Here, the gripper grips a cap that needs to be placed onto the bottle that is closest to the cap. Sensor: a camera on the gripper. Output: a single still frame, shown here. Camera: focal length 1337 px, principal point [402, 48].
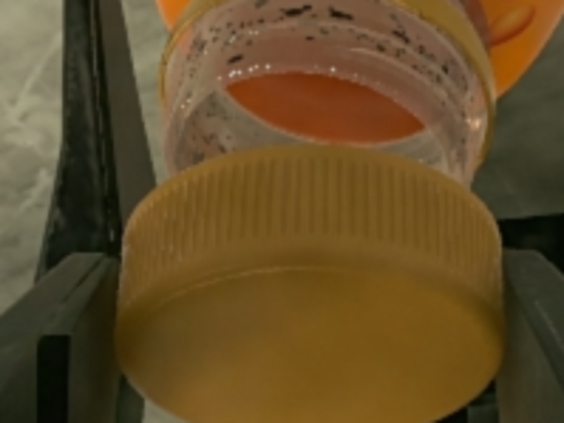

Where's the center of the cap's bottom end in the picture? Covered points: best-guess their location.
[313, 255]

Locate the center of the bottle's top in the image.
[311, 175]

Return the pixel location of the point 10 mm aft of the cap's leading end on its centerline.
[311, 339]

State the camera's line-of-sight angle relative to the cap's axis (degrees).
58 degrees

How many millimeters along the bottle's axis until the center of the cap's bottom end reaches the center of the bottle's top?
11.2 mm

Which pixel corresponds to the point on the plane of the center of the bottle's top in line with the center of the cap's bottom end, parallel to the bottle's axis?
[327, 179]

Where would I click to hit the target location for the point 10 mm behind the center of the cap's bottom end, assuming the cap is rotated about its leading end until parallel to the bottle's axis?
[298, 331]

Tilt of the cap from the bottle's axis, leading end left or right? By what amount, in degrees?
Left, 8 degrees

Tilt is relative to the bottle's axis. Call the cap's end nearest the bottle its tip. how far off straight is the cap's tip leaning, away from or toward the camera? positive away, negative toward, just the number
-6°

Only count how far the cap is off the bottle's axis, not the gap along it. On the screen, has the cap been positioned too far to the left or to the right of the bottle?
It has been positioned too far to the right.

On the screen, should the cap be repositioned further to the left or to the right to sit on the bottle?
It should be repositioned further to the left.
